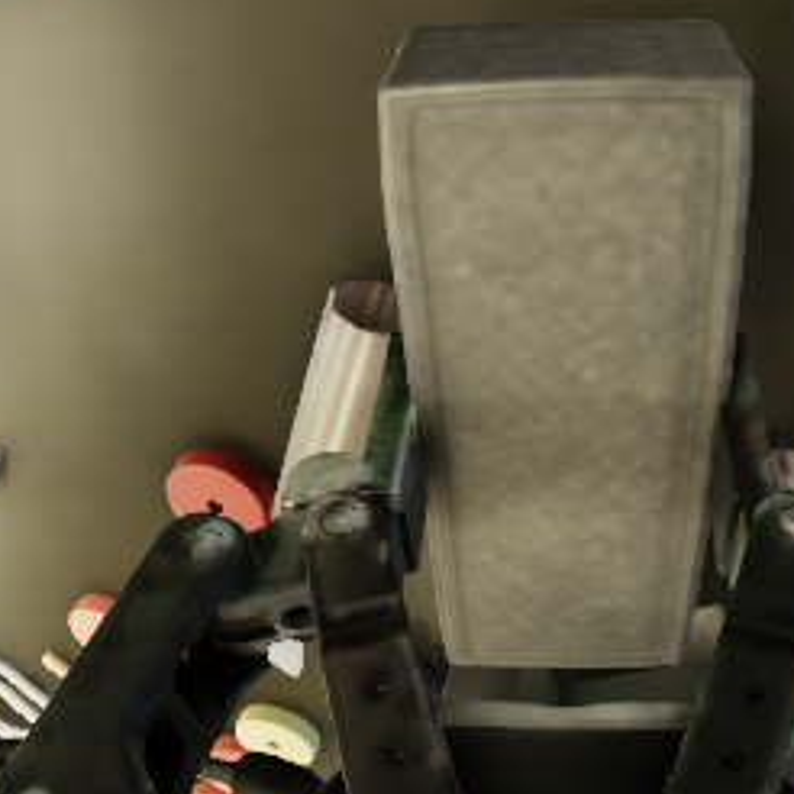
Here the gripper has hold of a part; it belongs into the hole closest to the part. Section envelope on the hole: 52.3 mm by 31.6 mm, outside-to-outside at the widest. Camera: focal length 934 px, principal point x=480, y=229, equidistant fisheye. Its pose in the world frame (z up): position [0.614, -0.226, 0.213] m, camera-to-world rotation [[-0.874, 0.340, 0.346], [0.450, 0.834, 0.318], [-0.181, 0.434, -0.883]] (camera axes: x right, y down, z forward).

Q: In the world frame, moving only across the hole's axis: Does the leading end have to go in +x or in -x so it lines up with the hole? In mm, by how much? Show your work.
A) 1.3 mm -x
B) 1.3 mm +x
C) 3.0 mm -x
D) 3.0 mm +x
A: Move right ≈ 2.9 mm, along [-0.87, 0.00, -0.50]
Move away from the camera ≈ -1.0 mm, along [0.50, 0.00, -0.87]
x: 2.9 × -0.87 + -1.0 × 0.5 = -3.0 mm
Answer: C
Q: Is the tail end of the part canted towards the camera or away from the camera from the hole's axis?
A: Towards
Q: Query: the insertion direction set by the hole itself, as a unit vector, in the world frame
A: [0.00, 1.00, 0.00]
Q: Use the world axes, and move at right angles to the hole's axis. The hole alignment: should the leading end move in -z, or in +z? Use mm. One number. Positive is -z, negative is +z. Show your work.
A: Move right ≈ 2.9 mm, along [-0.87, 0.00, -0.50]
Move away from the camera ≈ -1.0 mm, along [0.50, 0.00, -0.87]
z: 2.9 × -0.5 + -1.0 × -0.87 = -0.6 mm
Answer: 0.6
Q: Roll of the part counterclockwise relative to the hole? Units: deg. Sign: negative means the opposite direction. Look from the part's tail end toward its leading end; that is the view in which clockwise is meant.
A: 8
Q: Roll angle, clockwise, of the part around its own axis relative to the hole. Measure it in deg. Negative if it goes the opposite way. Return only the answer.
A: -8
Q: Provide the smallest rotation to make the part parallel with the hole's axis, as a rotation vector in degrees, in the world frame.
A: [3, 0, 25]
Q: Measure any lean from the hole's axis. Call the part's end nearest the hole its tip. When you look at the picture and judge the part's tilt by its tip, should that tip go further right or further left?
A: The tip should go further right.
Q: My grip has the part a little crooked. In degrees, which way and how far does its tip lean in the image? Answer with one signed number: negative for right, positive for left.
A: 20°
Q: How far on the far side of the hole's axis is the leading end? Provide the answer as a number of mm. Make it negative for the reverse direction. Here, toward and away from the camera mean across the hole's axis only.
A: 1.0
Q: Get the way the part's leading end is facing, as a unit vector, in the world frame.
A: [0.42, 0.91, -0.05]
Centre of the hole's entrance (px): x=617, y=673
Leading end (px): x=565, y=618
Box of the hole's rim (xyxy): [504, 601, 726, 740]
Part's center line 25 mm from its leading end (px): x=566, y=543
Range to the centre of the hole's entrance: 22.5 cm
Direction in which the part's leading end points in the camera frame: [0.05, 0.88, 0.47]
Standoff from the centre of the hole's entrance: 22.9 mm
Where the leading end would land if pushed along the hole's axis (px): x=604, y=677
